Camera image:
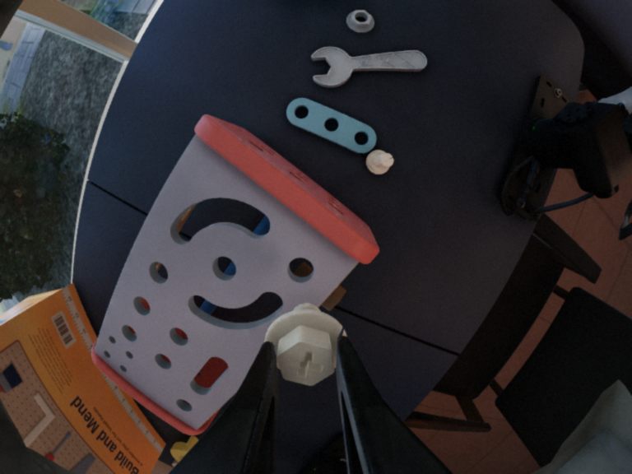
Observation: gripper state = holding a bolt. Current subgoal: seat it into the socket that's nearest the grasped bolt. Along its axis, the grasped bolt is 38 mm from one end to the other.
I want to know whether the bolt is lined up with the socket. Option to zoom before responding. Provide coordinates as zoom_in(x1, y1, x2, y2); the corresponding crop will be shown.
zoom_in(230, 210, 390, 370)
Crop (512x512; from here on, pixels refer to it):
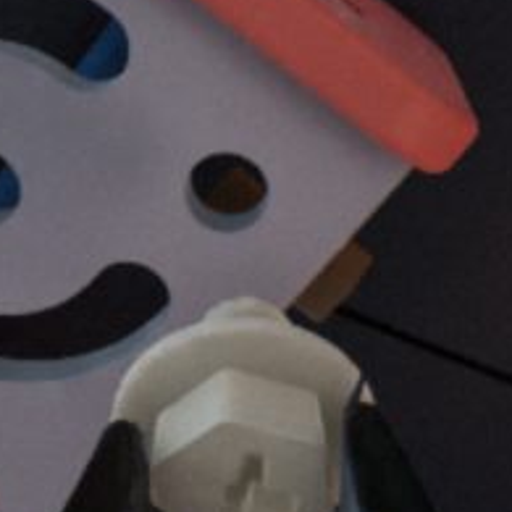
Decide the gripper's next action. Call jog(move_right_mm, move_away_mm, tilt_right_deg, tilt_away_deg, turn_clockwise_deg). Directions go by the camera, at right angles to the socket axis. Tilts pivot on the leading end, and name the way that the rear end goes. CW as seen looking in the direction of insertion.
jog(-7.3, -8.4, -4, -1, 0)
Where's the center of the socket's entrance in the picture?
[226, 193]
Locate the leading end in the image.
[243, 332]
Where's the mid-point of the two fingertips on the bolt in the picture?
[244, 443]
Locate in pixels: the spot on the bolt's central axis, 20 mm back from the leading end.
[241, 408]
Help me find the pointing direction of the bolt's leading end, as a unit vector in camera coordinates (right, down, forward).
[-0.02, -0.25, 0.97]
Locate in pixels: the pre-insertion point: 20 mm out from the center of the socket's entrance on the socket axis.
[215, 234]
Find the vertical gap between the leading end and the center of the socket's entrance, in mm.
35.0
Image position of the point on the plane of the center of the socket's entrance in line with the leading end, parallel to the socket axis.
[256, 242]
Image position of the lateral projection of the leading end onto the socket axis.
[205, 273]
